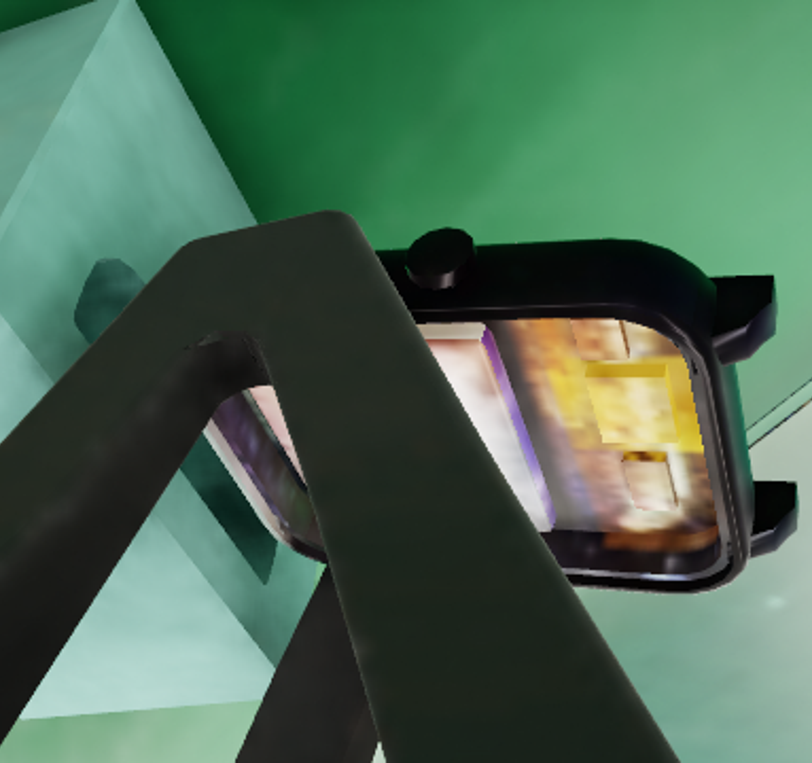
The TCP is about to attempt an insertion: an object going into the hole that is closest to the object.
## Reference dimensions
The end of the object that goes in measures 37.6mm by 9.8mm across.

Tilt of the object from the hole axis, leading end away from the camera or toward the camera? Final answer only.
Away
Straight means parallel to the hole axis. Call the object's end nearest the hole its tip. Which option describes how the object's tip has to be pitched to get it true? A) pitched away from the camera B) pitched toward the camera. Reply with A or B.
B
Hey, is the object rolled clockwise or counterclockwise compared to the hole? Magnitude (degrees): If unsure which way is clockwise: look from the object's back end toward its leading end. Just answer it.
Counterclockwise, 3°
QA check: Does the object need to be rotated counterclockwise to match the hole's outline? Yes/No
No
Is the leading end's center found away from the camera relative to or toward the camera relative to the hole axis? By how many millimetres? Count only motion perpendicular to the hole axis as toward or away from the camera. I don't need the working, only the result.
Toward, 2.2 mm
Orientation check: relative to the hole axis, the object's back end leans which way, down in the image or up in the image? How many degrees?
Down, 9°
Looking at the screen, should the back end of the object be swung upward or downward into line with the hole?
upward
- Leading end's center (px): [202, 417]
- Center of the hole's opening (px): [194, 422]
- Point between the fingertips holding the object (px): [352, 394]
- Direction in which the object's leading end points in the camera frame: [-0.90, 0.00, 0.43]
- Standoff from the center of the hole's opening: 2.2 mm
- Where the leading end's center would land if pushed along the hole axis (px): [182, 421]
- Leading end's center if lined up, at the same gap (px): [213, 418]
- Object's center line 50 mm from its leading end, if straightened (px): [752, 318]
